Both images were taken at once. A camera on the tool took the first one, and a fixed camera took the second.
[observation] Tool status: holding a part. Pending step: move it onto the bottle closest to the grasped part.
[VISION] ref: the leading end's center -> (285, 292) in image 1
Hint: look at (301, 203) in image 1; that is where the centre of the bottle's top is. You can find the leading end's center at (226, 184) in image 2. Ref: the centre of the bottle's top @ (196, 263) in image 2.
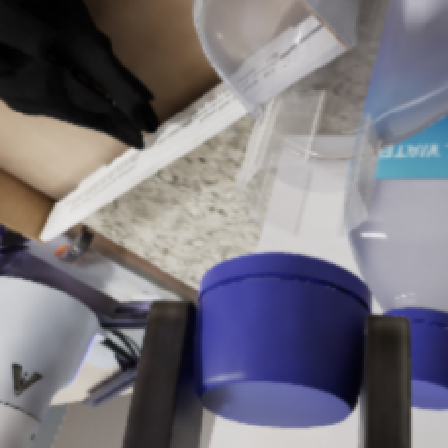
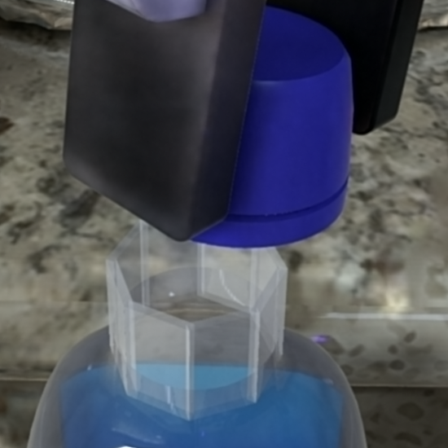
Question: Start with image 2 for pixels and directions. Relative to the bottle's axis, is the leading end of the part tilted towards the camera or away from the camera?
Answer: towards
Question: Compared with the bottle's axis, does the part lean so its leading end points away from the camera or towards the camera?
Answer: towards
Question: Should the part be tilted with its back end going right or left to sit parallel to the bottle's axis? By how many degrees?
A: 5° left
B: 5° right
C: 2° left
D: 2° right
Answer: A
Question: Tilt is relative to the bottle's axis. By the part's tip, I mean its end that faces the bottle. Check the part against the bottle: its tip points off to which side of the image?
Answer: Left
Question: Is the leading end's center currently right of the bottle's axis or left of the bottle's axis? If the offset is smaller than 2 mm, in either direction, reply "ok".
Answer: right
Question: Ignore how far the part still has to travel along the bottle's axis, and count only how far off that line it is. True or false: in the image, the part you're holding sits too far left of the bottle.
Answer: False
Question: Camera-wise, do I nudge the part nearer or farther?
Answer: farther
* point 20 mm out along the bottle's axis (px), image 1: (278, 295)
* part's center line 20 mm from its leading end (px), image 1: (276, 398)
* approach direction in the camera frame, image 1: [0.20, -0.83, 0.52]
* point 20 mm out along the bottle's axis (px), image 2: (197, 149)
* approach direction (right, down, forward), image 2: [0.00, 0.88, 0.47]
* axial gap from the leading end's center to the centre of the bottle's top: 16.7 mm
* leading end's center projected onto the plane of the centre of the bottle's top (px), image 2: (224, 279)
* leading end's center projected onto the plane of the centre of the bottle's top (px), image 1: (303, 218)
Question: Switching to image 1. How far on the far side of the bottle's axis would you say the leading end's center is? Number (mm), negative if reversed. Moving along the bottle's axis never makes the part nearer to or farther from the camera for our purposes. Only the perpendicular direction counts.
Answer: 5.1
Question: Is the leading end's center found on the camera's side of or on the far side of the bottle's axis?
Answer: far side
